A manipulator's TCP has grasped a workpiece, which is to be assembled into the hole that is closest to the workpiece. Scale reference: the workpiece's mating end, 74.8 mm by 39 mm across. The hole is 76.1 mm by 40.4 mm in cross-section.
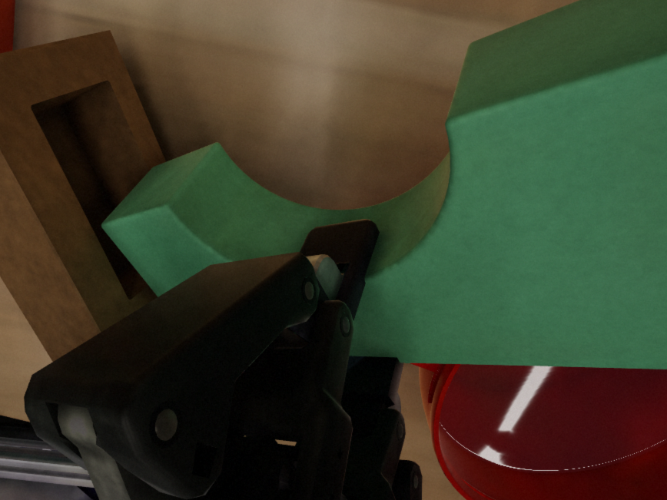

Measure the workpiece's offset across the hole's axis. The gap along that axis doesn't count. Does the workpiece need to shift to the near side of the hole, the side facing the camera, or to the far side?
near

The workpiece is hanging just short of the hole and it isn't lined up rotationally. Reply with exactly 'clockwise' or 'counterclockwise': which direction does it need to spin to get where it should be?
clockwise

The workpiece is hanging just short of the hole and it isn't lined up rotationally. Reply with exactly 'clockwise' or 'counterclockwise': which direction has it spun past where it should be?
counterclockwise

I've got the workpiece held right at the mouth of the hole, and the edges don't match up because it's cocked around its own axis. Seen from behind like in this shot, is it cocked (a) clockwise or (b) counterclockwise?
b

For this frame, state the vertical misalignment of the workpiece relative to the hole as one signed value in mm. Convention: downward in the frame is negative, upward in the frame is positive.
-34 mm

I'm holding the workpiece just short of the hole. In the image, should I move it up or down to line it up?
up

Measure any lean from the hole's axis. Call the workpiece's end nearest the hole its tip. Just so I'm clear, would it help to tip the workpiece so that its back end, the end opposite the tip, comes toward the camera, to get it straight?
No

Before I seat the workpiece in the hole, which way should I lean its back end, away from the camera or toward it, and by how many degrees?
Away from the camera, by 4 degrees.
